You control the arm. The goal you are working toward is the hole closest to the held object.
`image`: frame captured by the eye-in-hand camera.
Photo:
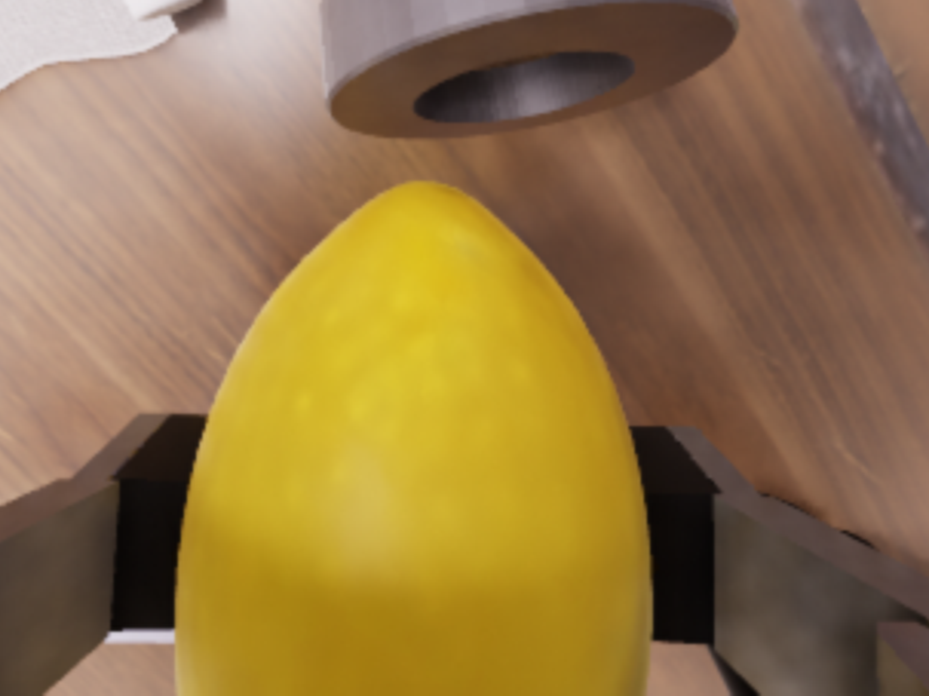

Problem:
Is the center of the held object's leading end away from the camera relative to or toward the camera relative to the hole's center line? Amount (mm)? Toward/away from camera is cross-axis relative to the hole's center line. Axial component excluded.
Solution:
toward, 4.4 mm

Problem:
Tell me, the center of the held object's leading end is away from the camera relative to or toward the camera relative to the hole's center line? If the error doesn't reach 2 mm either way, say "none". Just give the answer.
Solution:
toward

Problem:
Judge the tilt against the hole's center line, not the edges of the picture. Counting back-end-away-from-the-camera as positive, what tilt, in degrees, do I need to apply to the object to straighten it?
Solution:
-11 degrees

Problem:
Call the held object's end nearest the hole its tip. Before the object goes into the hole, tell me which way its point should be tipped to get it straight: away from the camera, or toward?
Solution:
Away

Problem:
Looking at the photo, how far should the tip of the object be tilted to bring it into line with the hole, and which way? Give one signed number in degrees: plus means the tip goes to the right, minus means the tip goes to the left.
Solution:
-10°
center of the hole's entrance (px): [520, 94]
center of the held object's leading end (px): [425, 181]
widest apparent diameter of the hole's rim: 227 px
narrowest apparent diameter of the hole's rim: 58 px
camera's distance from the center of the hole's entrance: 7.8 cm
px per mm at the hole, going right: 6.4
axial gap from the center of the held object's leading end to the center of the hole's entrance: 11.7 mm
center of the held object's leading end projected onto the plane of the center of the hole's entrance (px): [414, 104]
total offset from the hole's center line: 17.0 mm
